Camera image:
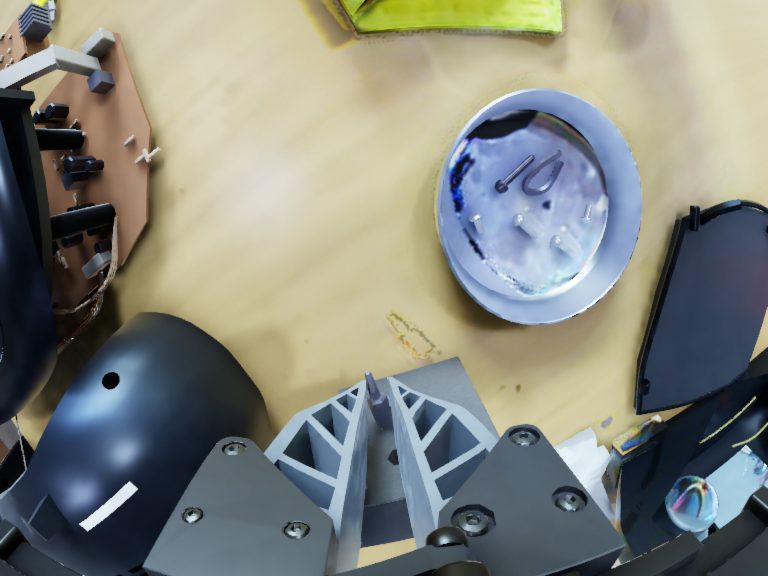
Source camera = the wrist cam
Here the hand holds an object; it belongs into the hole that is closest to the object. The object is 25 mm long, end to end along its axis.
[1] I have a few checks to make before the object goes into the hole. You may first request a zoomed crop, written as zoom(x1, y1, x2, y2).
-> zoom(320, 330, 470, 480)
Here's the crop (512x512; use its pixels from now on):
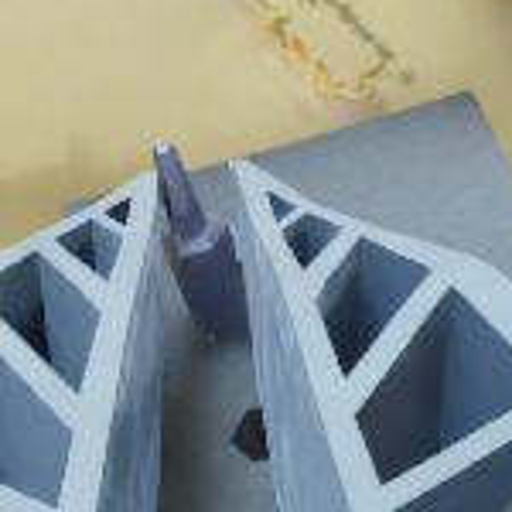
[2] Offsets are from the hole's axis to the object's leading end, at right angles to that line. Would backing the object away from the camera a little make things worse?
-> Yes
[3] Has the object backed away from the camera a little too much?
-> Yes
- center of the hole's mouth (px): (271, 430)
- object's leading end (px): (231, 322)
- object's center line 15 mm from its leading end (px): (186, 219)
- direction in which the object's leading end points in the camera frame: [0.30, 0.89, 0.33]
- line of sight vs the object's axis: 49°
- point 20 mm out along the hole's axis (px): (213, 282)
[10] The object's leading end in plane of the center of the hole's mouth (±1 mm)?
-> yes
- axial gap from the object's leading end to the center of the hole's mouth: 1 mm
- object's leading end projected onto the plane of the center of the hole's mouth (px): (232, 326)
